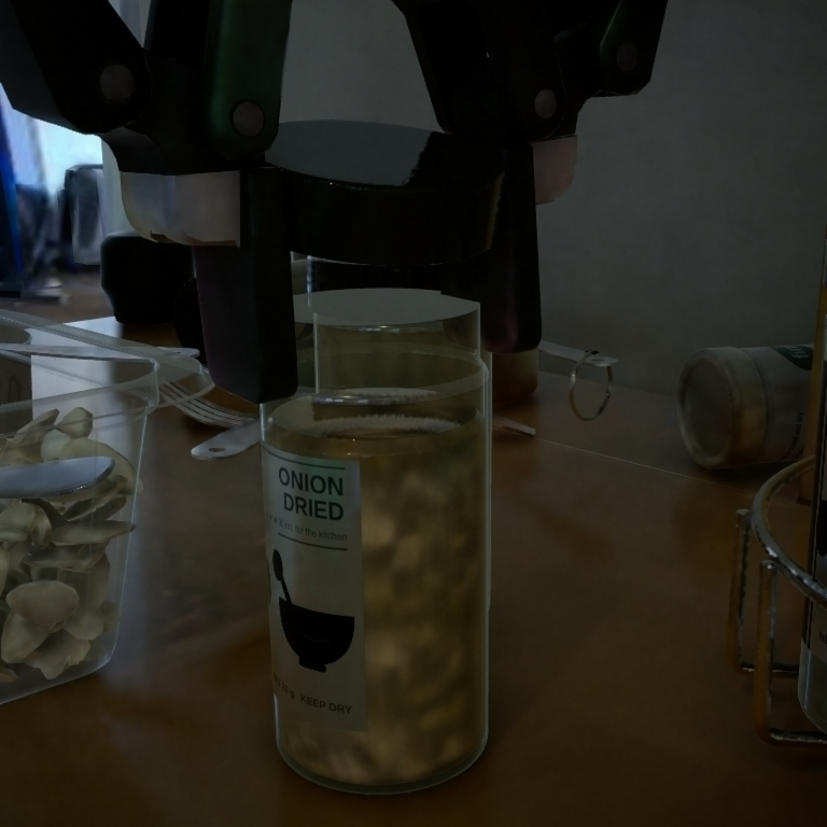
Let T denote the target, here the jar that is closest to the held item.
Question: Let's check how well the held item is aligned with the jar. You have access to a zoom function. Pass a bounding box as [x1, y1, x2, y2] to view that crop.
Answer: [170, 0, 610, 440]
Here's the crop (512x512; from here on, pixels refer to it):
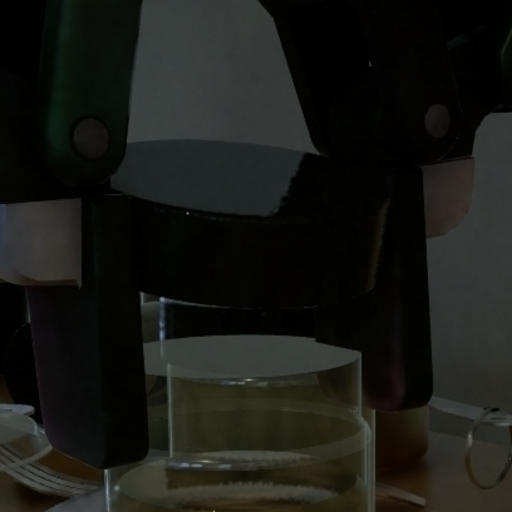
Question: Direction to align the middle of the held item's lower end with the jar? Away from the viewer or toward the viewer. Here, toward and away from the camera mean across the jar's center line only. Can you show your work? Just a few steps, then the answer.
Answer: Bottom at (229, 258), jar at (235, 353)
Gap along the axis ≈ 15.6 mm
Pushed straight on, it lands at (231, 364)
Its miss has a component of 10.7 px toward the viewer
Scale that way ≈ 1.08 px/mm
Offset = 10.7 / 1.08 = 9.9 mm
Answer: away
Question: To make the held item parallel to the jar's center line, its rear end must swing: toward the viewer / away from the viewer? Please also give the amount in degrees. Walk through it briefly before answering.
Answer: If it were straight, the held item would be seen about 85° from end-on
It's seen about 73° from end-on
Its rear end leans 85 - 73 = 12° toward the viewer, so its bottom points away from the viewer
Answer: away, 12°
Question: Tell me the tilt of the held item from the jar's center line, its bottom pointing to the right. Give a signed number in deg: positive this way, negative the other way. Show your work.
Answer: Bottom at (229, 258)
10 mm back along its center line: (235, 191)
If it were straight, that would be at (228, 189)
The difference has a component of 6.7 px to the right
At about 6.96 px/mm, that's 6.7 / 6.96 = 1.0 mm
Its rear end leans asin(1.0 / 10) = 6° that way, so its bottom points to the left
Answer: -6
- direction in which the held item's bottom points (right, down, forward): [-0.10, 0.90, 0.43]
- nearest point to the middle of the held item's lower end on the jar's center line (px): (233, 252)
